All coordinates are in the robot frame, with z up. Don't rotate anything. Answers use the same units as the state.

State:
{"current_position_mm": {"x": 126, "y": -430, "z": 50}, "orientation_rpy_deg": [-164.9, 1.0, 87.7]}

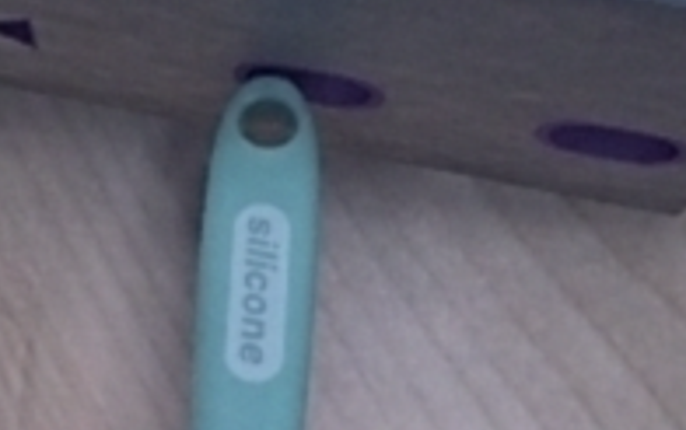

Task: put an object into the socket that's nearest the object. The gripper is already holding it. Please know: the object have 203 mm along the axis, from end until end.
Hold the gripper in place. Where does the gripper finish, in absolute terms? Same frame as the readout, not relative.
{"x": 126, "y": -430, "z": 50}
